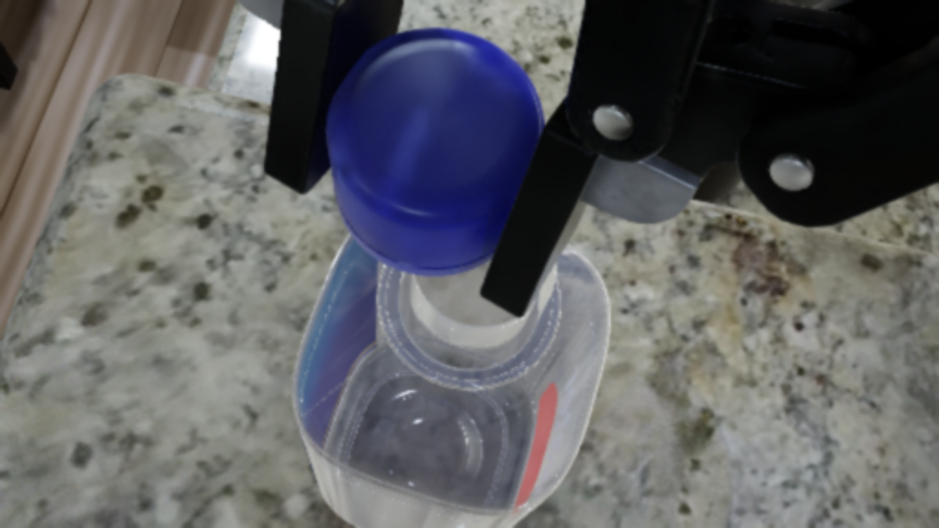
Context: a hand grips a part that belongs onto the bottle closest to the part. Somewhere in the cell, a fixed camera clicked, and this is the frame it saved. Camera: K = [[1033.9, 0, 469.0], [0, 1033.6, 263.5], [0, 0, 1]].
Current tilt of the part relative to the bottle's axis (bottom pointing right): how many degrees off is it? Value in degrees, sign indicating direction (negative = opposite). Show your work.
Bottom at (433, 182)
20 mm back along its center line: (436, 128)
If it were straight, that would be at (441, 122)
The difference has a component of 3.9 px left
At about 7.31 px/mm, that's 3.9 / 7.31 = 0.5 mm
Its tail end leans asin(0.5 / 20) = 1° that way, so its bottom points right
Answer: 1
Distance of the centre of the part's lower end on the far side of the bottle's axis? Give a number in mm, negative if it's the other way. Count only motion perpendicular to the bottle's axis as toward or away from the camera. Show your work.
Bottom at (433, 182), bottle at (480, 262)
Gap along the axis ≈ 10.0 mm
Pushed straight on, it lands at (430, 208)
Its miss has a component of 43.3 px farther from the camera
Scale that way ≈ 5.68 px/mm
Offset = 43.3 / 5.68 = 7.6 mm
Answer: 7.6
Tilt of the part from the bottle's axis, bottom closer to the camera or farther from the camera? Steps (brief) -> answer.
If it were straight, the part would be seen about 25° from end-on
It's seen about 22° from end-on
Its tail end leans 25 - 22 = 3° closer to the camera, so its bottom points farther from the camera
Answer: farther
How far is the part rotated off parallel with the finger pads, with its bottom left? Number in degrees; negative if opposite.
0
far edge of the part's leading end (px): (452, 95)
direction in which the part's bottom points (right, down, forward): [-0.05, 0.30, 0.95]
